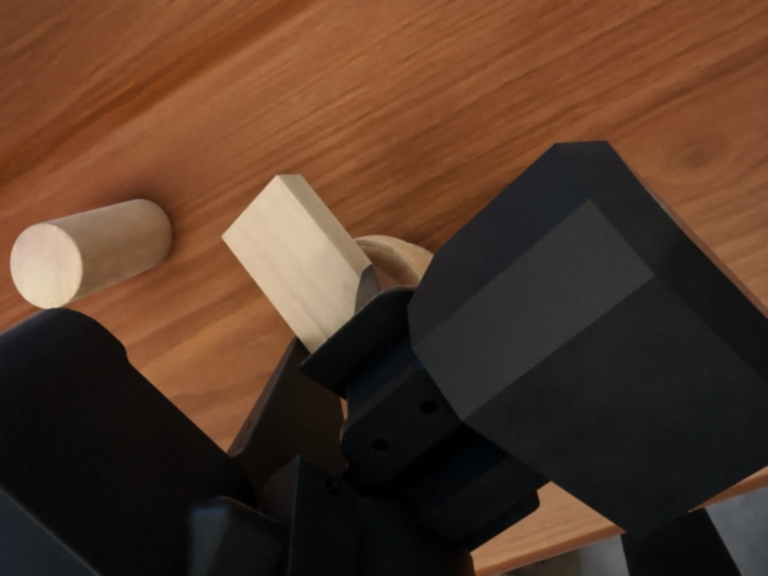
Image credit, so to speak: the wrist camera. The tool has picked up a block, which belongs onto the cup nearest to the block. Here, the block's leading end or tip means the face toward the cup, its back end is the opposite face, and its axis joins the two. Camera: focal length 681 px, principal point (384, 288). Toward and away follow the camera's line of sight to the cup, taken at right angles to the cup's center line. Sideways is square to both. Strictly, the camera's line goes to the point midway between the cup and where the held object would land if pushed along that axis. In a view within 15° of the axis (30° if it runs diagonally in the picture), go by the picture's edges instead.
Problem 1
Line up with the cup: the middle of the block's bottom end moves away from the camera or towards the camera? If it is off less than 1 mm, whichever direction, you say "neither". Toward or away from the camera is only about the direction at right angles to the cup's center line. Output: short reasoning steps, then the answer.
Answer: Leading end at (357, 310), cup at (362, 310)
Gap along the axis ≈ 6.3 mm
Pushed straight on, it lands at (362, 308)
Its miss has a component of 0.9 px towards the camera
Scale that way ≈ 2.93 px/mm
Offset = 0.9 / 2.93 = 0.3 mm
So: neither
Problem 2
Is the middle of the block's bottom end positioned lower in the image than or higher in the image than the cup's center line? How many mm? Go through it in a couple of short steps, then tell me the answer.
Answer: Leading end at (357, 310), cup at (362, 310)
Gap along the axis ≈ 6.3 mm
Pushed straight on, it lands at (362, 308)
Its miss has a component of 2.0 px up in the image
Scale that way ≈ 3.07 px/mm
Offset = 2.0 / 3.07 = 0.7 mm
So: higher, 0.7 mm
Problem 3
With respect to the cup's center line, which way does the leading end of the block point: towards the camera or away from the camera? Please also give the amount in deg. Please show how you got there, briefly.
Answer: If it were straight, the block would be seen about 18° from end-on
It's seen about 28° from end-on
Its back end leans 28 - 18 = 10° away from the camera, so its leading end points towards the camera
So: towards, 10°
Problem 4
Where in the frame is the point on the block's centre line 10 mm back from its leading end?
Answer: (342, 316)
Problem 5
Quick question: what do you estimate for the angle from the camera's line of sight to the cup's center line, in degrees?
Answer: 18°
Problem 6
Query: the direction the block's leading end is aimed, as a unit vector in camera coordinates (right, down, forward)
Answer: [0.40, -0.15, 0.90]
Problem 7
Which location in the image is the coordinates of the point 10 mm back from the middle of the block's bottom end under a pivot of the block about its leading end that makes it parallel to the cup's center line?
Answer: (347, 314)
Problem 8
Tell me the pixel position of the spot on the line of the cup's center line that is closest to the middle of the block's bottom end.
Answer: (357, 312)
